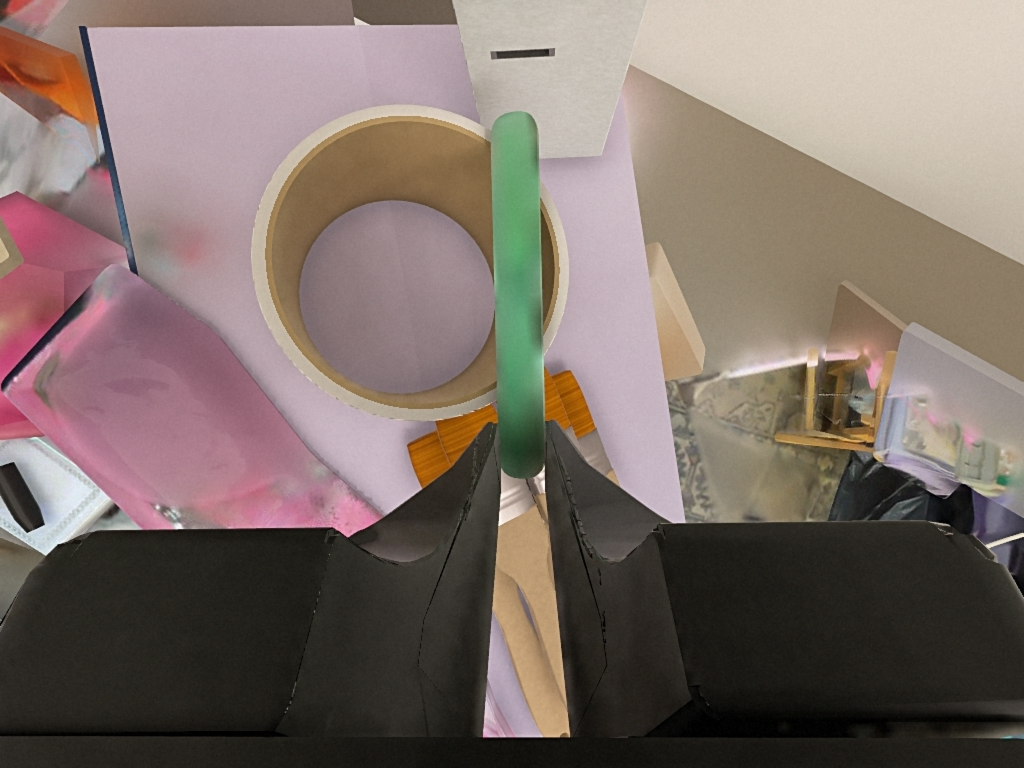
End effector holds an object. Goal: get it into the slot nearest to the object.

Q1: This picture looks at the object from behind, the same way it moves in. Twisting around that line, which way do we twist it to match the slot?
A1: Clockwise.

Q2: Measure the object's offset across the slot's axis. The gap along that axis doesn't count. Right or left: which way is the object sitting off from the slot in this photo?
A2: left

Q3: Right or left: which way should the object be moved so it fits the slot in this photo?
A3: right

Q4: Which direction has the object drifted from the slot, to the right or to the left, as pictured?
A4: It has drifted to the left.

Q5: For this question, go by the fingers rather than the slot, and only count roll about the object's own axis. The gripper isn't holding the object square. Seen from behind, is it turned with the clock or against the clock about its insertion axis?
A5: It's turned against the clock.

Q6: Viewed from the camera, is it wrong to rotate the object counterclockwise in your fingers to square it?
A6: Yes

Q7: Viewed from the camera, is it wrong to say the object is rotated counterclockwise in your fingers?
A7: No
